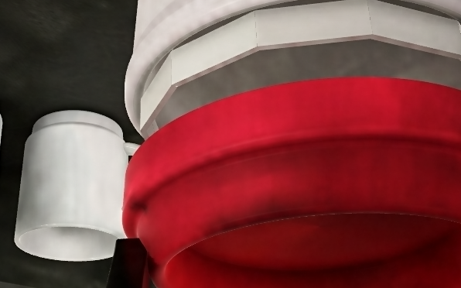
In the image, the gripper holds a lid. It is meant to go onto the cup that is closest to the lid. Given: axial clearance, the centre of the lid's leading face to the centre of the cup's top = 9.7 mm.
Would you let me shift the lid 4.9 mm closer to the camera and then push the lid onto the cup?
Yes. It's already straight, so go ahead.
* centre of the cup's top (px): (312, 137)
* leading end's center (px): (314, 182)
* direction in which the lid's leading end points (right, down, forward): [0.00, -0.89, 0.46]
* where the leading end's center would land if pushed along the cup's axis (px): (310, 146)
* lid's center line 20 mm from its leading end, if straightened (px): (322, 264)
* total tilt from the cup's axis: 1°
